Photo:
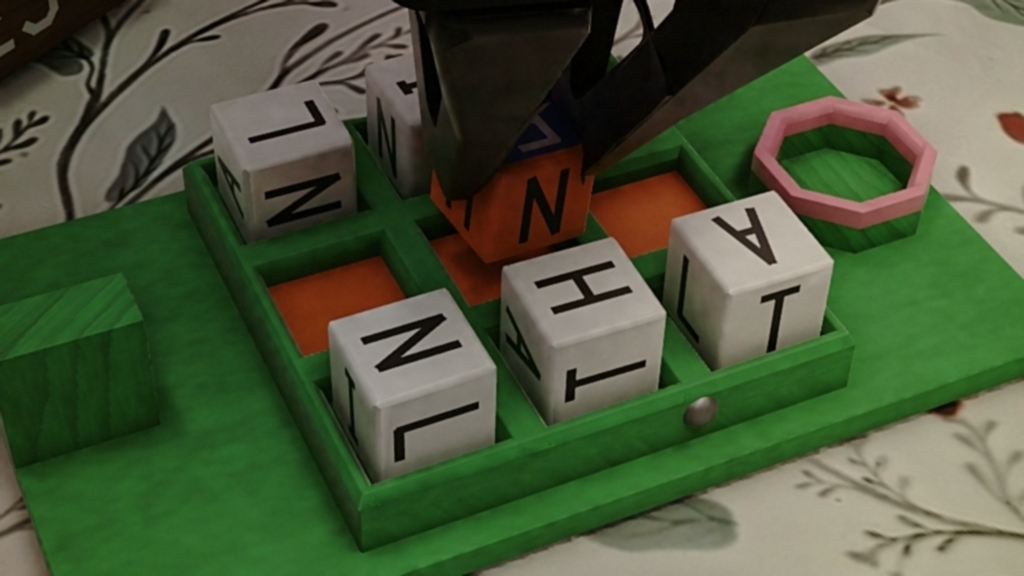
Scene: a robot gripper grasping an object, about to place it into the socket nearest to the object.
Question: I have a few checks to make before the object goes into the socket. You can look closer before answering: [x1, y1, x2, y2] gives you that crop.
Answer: [310, 40, 620, 350]
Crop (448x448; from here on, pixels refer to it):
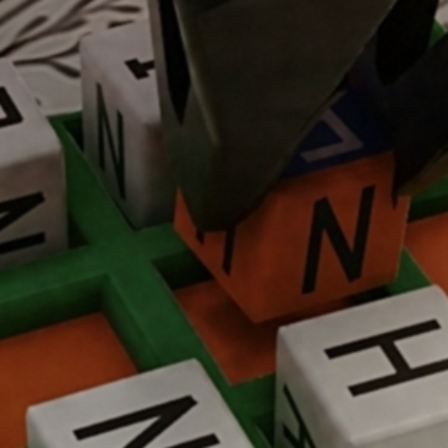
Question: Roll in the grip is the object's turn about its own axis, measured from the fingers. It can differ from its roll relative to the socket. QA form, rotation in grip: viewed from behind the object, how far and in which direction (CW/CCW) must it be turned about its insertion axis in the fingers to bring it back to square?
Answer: 12.8° CW
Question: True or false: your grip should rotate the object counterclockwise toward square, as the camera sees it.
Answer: False
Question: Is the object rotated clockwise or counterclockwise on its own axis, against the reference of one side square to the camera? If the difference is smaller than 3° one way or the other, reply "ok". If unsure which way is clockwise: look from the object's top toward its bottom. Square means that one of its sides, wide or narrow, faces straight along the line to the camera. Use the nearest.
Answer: counterclockwise
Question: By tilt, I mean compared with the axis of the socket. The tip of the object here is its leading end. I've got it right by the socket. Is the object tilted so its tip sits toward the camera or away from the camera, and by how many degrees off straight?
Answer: Tip toward the camera, 2.4°
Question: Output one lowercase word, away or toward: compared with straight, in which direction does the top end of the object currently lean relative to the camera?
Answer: away
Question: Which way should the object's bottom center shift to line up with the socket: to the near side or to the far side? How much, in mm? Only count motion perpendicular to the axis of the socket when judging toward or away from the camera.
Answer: 0.2 mm to the far side
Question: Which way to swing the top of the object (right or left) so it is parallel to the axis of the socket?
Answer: left
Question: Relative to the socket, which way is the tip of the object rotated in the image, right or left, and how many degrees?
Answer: Left, 4.9 degrees
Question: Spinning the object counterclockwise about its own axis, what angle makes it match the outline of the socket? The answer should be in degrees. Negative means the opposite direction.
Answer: -5.6
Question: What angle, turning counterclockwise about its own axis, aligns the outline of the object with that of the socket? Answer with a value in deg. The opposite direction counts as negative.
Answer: -5.6
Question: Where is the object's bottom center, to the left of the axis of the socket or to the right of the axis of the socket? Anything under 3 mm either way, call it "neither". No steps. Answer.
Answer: neither
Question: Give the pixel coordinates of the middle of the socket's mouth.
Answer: [279, 294]
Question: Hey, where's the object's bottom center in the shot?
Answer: [283, 258]
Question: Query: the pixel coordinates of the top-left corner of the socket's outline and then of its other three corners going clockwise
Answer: [150, 260], [326, 211], [411, 328], [229, 383]
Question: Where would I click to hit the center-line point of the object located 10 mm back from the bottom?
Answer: [293, 190]
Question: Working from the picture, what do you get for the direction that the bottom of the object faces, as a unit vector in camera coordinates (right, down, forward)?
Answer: [-0.11, 0.75, 0.65]
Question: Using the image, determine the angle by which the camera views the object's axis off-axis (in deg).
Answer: 51.7
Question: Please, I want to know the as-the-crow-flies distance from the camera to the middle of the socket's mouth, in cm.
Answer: 31.0 cm
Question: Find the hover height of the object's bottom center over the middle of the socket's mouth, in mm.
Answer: 5.9
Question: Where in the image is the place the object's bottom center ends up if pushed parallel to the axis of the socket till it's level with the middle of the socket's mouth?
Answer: [282, 295]
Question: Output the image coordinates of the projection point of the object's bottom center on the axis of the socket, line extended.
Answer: [280, 256]
